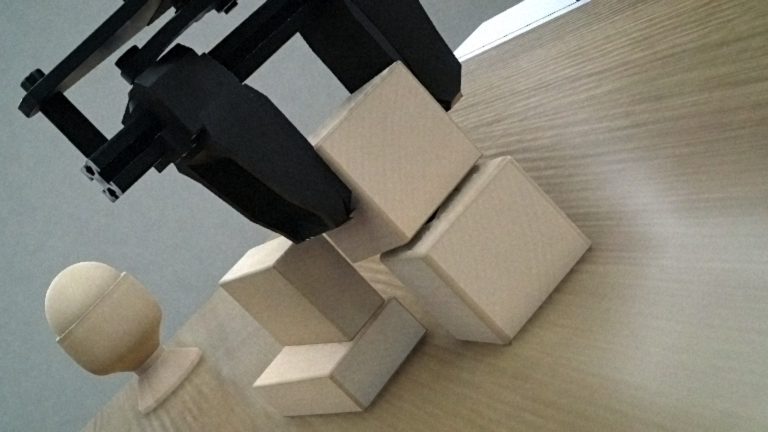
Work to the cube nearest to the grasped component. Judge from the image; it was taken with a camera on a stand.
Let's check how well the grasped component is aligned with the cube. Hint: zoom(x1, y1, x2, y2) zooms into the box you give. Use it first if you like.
zoom(260, 60, 530, 330)
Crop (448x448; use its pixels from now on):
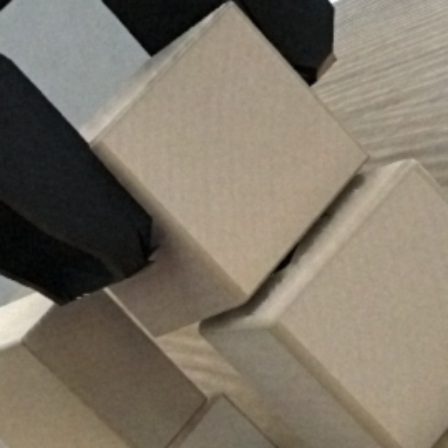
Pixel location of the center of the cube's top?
[298, 244]
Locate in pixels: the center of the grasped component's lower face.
[261, 250]
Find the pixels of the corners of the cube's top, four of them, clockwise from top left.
[328, 178], [414, 152], [262, 321], [191, 329]
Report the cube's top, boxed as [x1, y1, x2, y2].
[191, 152, 414, 329]
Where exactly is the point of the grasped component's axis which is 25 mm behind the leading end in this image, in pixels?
[142, 123]
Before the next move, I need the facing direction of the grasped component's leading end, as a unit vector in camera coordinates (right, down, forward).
[0.68, 0.71, 0.17]
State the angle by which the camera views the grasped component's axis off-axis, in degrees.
78.8 degrees
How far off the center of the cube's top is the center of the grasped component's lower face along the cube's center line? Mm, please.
1.4 mm
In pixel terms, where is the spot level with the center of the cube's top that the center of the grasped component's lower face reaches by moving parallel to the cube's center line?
[267, 257]
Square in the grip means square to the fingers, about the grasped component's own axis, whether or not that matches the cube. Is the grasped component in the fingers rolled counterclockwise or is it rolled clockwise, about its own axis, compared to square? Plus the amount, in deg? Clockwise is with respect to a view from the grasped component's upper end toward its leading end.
clockwise, 0.2 degrees
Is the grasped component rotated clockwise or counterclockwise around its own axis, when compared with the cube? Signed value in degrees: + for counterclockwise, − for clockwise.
9.9
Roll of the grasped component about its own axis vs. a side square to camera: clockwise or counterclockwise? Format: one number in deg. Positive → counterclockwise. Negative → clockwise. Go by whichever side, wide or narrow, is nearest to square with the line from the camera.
27.8
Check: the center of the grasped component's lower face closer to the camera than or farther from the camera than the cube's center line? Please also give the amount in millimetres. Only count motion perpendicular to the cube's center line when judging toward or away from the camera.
farther, 8.1 mm
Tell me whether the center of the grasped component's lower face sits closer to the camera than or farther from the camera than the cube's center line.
farther
